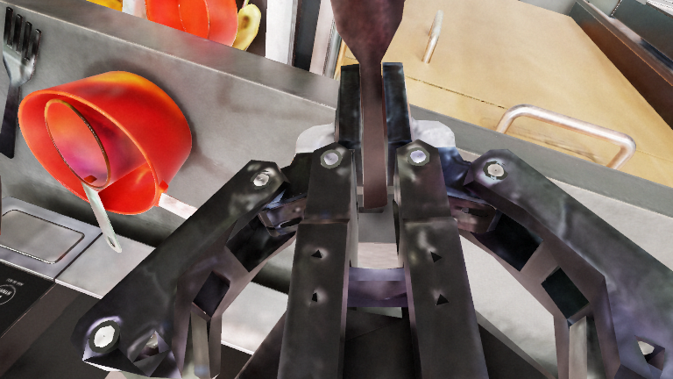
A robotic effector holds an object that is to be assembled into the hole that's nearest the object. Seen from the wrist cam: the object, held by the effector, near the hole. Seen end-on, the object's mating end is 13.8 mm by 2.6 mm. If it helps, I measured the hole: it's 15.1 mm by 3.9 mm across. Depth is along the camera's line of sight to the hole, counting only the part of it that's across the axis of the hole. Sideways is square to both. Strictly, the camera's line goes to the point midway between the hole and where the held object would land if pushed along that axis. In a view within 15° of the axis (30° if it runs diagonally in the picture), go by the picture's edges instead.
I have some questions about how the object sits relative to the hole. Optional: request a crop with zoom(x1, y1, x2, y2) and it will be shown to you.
zoom(320, 130, 420, 230)
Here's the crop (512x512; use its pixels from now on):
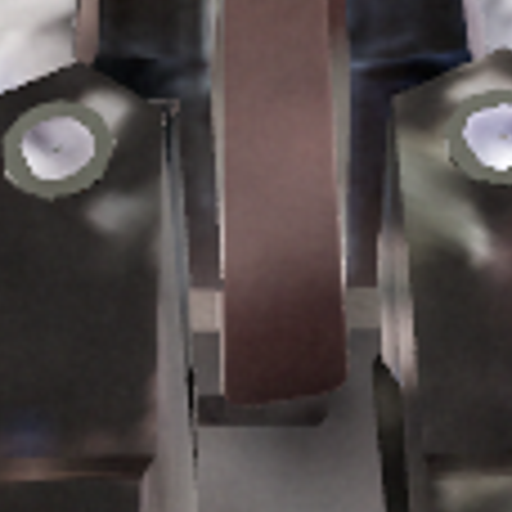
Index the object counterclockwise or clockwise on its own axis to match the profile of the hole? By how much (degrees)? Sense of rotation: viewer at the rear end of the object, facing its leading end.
Clockwise, 16°
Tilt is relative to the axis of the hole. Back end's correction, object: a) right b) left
b
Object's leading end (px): (285, 393)
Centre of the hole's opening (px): (260, 409)
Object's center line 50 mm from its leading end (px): (273, 110)
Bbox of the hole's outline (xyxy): [192, 393, 328, 425]
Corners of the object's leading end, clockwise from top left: (225, 392), (340, 373), (345, 394), (229, 412)
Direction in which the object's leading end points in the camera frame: [0.11, 0.53, 0.84]
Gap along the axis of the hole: 3 mm
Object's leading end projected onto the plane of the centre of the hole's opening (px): (290, 404)
